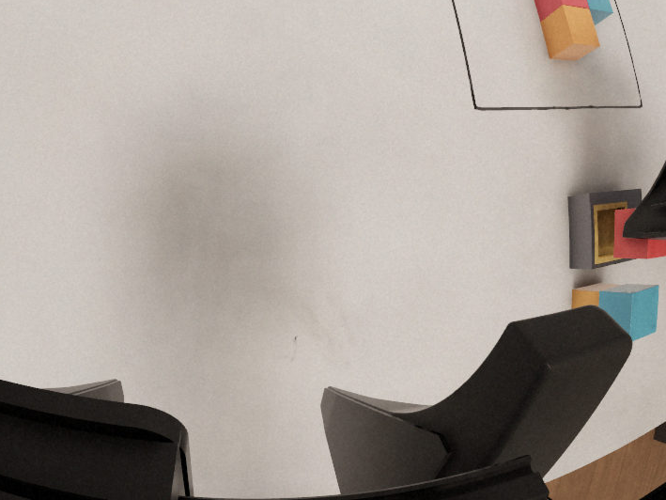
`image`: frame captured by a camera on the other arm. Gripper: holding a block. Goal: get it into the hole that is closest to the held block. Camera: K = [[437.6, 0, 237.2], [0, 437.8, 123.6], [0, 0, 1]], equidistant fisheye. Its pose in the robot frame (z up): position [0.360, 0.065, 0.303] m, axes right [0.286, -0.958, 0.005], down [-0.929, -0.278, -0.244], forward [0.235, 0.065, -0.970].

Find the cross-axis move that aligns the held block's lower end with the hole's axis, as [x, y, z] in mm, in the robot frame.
[1.9, 0.4, 0.0]
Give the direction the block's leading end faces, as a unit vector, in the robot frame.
[0.04, 0.00, -1.00]
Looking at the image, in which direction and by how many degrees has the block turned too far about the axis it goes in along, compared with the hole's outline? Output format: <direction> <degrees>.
clockwise 3
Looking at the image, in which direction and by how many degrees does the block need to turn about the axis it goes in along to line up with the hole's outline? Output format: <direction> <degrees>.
counterclockwise 3
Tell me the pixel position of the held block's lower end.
(627, 232)
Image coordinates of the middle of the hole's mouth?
(612, 232)
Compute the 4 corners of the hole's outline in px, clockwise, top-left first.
(597, 210), (624, 206), (626, 252), (598, 258)
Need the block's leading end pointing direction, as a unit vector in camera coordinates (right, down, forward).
[0.00, 0.21, 0.98]
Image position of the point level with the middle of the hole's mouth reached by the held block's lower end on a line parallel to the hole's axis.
(612, 234)
